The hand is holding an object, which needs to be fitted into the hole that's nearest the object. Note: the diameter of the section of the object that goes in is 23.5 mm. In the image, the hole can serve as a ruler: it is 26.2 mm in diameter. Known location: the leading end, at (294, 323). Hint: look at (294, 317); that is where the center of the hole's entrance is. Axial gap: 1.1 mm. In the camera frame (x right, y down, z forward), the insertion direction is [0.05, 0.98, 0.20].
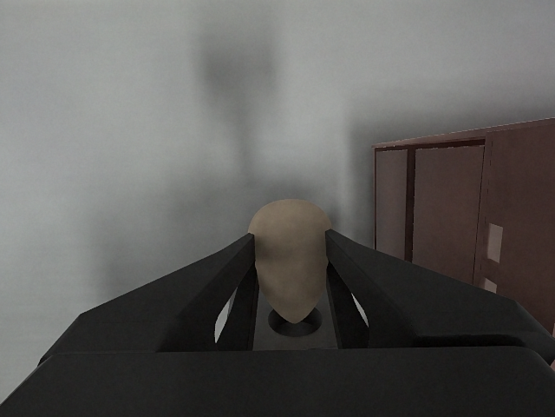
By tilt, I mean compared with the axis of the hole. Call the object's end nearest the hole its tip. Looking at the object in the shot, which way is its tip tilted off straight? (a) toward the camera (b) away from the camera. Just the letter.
a
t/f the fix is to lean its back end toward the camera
true
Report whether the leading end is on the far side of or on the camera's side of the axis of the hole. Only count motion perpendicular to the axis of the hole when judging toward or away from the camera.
Camera's side
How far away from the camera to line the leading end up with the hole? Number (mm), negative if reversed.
5.6
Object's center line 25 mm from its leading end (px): (291, 269)
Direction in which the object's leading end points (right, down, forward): [0.05, 1.00, 0.02]
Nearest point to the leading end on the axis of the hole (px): (294, 315)
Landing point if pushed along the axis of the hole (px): (294, 325)
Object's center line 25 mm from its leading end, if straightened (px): (292, 272)
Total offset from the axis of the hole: 5.6 mm
